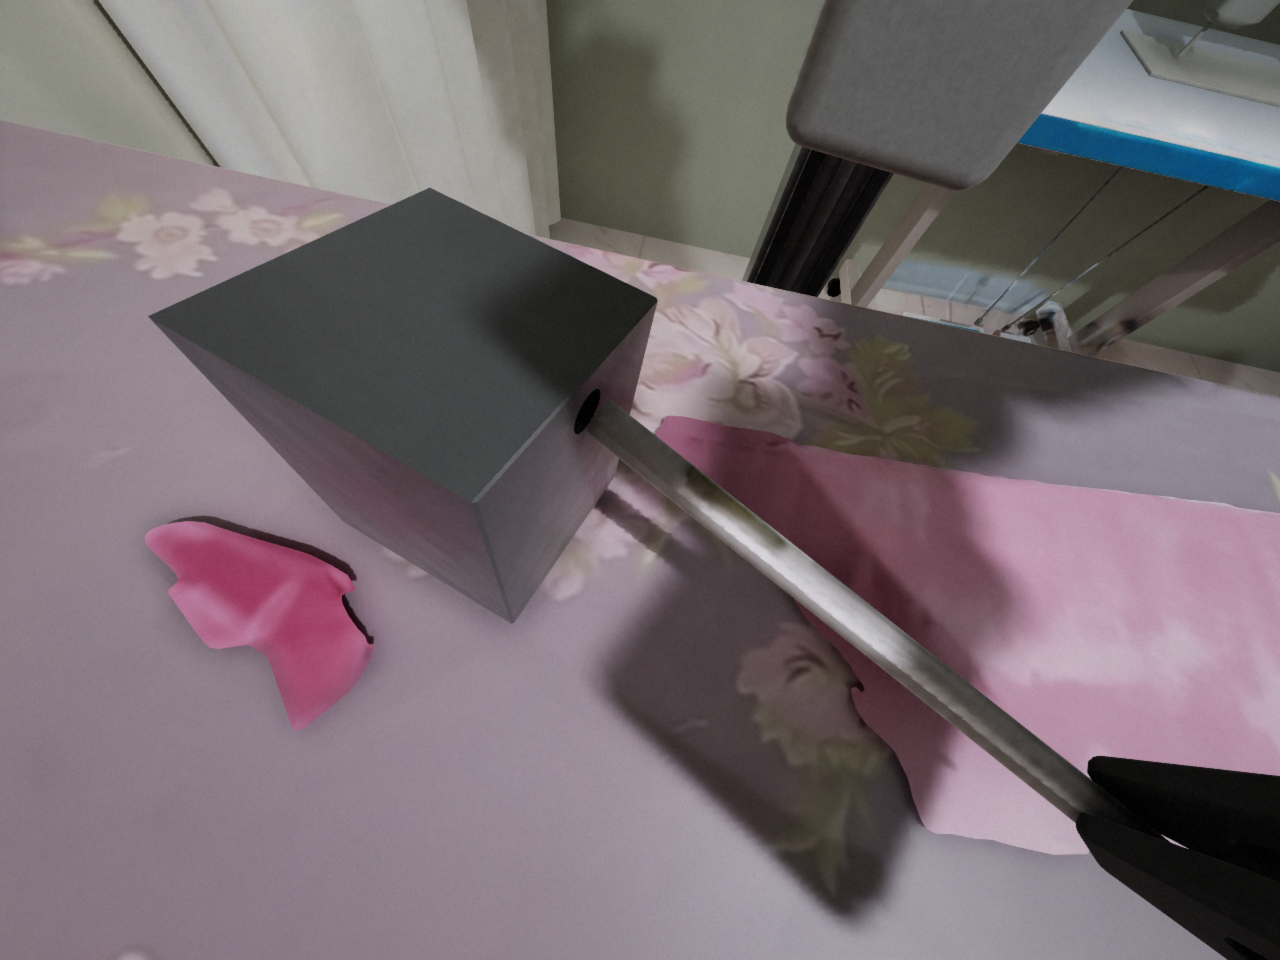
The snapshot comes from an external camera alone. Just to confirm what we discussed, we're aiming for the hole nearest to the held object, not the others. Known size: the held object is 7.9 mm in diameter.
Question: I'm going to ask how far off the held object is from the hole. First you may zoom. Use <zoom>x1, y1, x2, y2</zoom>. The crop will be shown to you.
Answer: <zoom>540, 330, 740, 530</zoom>
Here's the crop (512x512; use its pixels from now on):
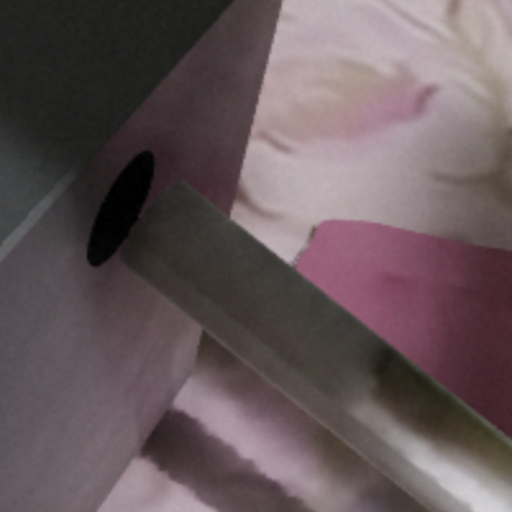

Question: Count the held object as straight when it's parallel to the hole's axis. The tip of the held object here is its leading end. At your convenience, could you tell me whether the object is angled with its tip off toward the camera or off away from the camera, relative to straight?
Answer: Toward

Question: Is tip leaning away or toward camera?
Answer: toward

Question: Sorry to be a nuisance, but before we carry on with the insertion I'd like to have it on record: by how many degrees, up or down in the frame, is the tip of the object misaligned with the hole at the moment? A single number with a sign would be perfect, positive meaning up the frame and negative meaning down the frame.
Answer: +10°

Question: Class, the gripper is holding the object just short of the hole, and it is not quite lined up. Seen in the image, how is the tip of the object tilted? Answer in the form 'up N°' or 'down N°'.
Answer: up 10°

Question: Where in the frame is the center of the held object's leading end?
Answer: (151, 221)

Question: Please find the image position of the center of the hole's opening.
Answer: (121, 209)

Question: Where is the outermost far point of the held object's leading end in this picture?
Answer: (161, 226)

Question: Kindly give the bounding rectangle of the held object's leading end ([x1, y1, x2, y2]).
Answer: [117, 180, 184, 262]

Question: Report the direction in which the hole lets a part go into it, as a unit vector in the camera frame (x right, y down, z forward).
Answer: [-0.87, -0.47, 0.11]

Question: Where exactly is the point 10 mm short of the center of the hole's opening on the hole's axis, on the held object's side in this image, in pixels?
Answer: (238, 271)

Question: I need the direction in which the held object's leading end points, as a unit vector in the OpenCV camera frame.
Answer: [-0.78, -0.62, 0.05]

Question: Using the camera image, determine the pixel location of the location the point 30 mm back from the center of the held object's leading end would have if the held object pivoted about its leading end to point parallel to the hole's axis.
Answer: (504, 408)

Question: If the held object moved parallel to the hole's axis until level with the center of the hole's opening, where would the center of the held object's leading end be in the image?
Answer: (129, 210)
